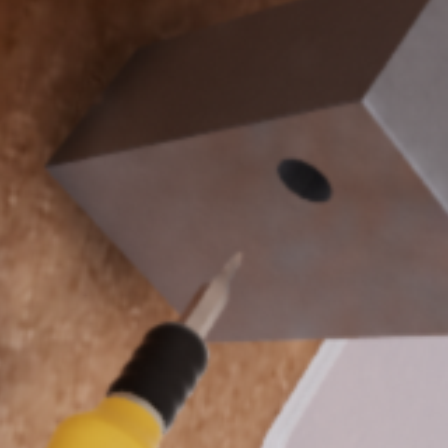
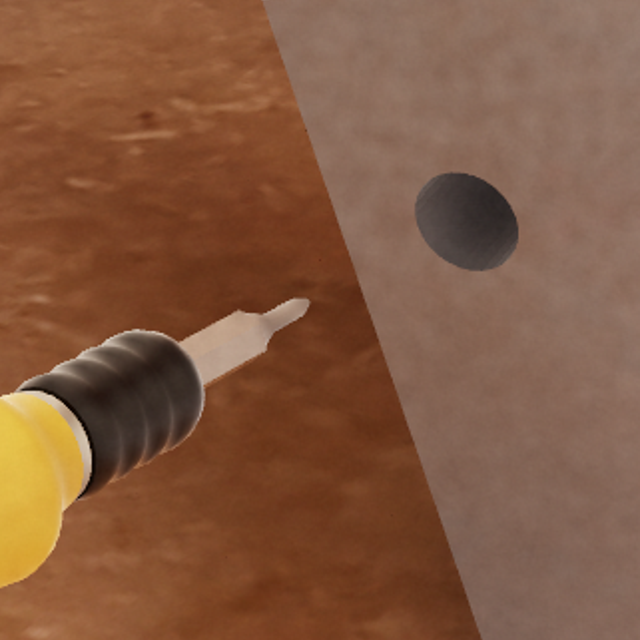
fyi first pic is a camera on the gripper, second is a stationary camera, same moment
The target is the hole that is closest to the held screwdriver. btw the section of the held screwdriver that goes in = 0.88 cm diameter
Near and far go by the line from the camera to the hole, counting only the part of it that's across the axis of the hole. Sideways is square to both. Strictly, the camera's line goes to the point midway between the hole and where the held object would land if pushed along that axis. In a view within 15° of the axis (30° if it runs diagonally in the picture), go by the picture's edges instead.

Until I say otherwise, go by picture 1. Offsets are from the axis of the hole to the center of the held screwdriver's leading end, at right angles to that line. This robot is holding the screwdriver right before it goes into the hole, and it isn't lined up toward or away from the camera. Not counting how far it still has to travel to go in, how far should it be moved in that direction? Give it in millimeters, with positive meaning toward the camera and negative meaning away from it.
-5.7 mm

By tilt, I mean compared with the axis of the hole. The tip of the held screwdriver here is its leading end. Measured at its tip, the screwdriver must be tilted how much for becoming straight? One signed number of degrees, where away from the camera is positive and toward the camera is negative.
-13°

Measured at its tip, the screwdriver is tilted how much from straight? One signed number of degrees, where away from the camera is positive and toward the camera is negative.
+13°

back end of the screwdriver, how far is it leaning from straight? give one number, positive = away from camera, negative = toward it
-13°
